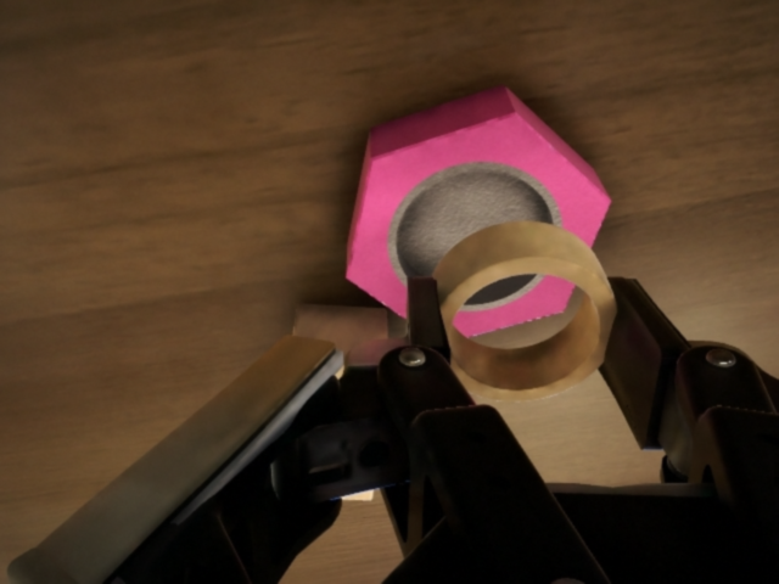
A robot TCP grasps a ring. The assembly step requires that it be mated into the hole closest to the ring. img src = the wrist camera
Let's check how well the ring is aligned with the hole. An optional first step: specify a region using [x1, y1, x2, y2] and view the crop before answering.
[280, 60, 620, 400]
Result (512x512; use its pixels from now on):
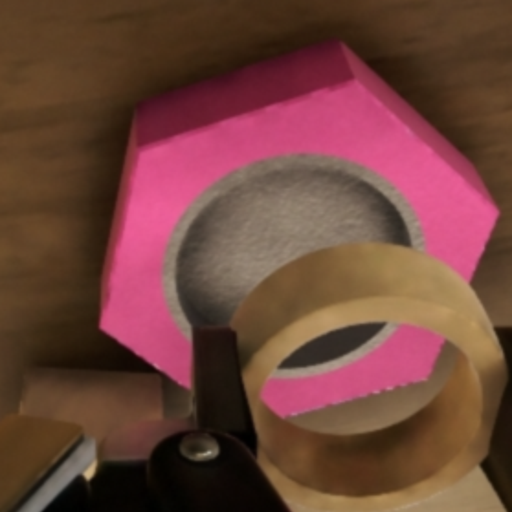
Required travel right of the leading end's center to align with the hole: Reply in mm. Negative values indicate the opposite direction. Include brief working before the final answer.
Leading end at (353, 354), hole at (293, 273)
Gap along the axis ≈ 32.5 mm
Pushed straight in, it lands at (323, 247)
Its miss has a component of 35.2 px right
Scale that way ≈ 5.61 px/mm
Offset = 35.2 / 5.61 = 6.3 mm
Final answer: -6.3
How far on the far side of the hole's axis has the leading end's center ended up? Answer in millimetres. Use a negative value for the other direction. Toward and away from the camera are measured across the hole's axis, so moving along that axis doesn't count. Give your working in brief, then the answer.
Leading end at (353, 354), hole at (293, 273)
Gap along the axis ≈ 32.5 mm
Pushed straight in, it lands at (323, 247)
Its miss has a component of 17.7 px towards the camera
Scale that way ≈ 4.69 px/mm
Offset = 17.7 / 4.69 = 3.8 mm
Final answer: -3.8
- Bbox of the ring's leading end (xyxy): [221, 240, 486, 452]
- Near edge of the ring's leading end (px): (327, 245)
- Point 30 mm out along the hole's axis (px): (316, 372)
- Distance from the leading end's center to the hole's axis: 7.3 mm
